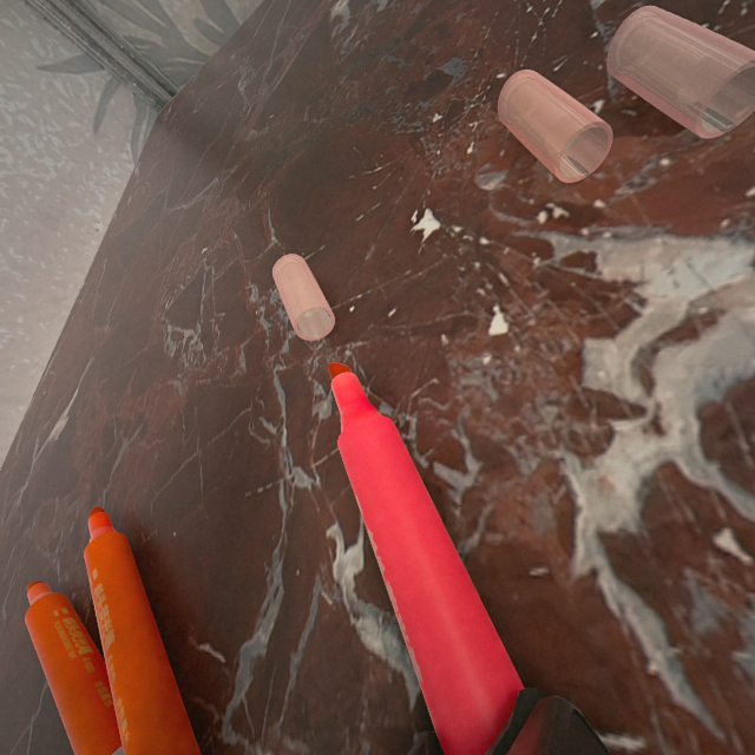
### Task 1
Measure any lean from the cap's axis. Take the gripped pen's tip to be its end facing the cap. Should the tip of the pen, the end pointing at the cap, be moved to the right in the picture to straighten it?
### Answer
No
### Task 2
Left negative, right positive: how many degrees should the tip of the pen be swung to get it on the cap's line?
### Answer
-2°
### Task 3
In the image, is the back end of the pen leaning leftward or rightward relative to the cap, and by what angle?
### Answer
Leftward, 2°
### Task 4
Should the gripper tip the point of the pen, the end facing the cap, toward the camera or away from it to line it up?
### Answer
Toward the camera
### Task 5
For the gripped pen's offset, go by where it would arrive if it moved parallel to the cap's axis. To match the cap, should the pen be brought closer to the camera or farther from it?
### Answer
Farther
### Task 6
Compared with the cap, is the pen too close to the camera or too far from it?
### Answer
Too close
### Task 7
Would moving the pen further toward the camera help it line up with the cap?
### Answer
No
